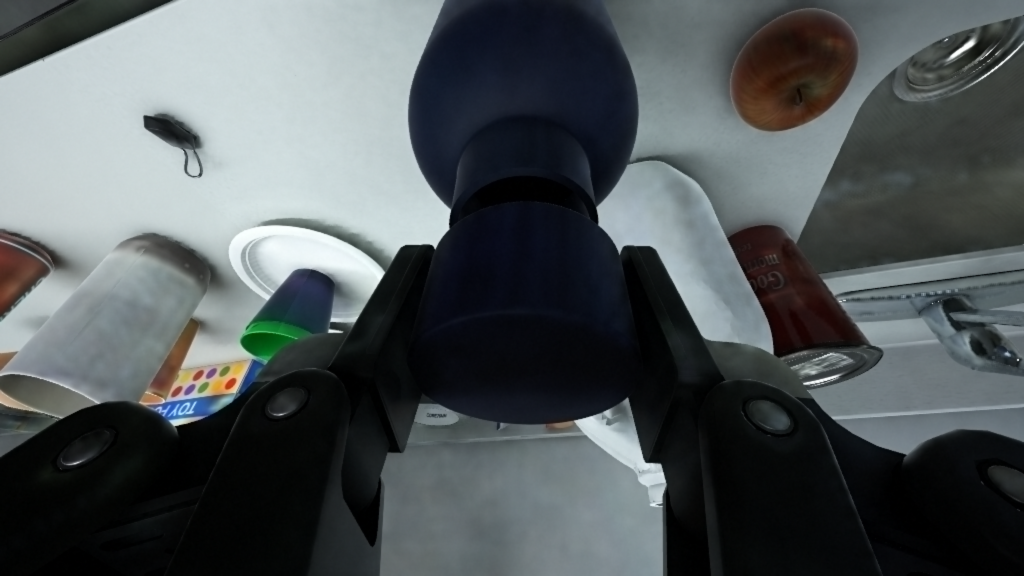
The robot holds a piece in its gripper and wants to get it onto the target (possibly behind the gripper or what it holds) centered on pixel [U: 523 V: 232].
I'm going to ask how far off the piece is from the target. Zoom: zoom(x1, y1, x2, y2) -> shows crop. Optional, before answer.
zoom(360, 80, 710, 430)
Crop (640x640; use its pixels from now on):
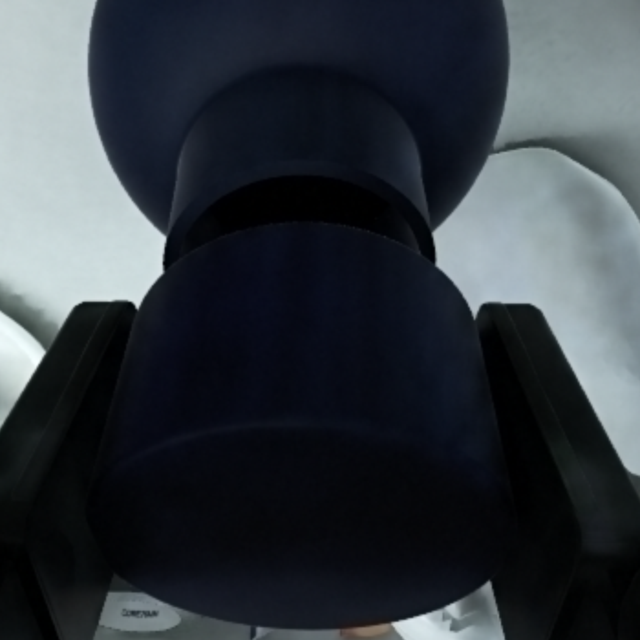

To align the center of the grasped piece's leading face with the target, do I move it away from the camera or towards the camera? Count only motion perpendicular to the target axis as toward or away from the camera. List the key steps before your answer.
Leading end at (302, 360), target at (298, 278)
Gap along the axis ≈ 12.9 mm
Pushed straight on, it lands at (301, 287)
Its miss has a component of 9.1 px away from the camera
Scale that way ≈ 5.32 px/mm
Offset = 9.1 / 5.32 = 1.7 mm
=> towards

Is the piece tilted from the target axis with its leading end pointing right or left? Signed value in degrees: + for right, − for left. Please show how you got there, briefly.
Leading end at (302, 360)
20 mm back along its center line: (298, 498)
If it were straight, that would be at (303, 504)
The difference has a component of 4.8 px left
At about 9.39 px/mm, that's 4.8 / 9.39 = 0.5 mm
Its back end leans asin(0.5 / 20) = 1° that way, so its leading end points right
=> 1

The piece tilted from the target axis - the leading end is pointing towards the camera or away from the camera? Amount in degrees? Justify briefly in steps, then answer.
If it were straight, the piece would be seen about 51° from end-on
It's seen about 47° from end-on
Its back end leans 51 - 47 = 4° towards the camera, so its leading end points away from the camera
=> away, 4°

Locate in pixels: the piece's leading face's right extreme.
(474, 362)

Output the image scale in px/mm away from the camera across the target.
5.4

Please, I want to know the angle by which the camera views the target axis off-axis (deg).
44°
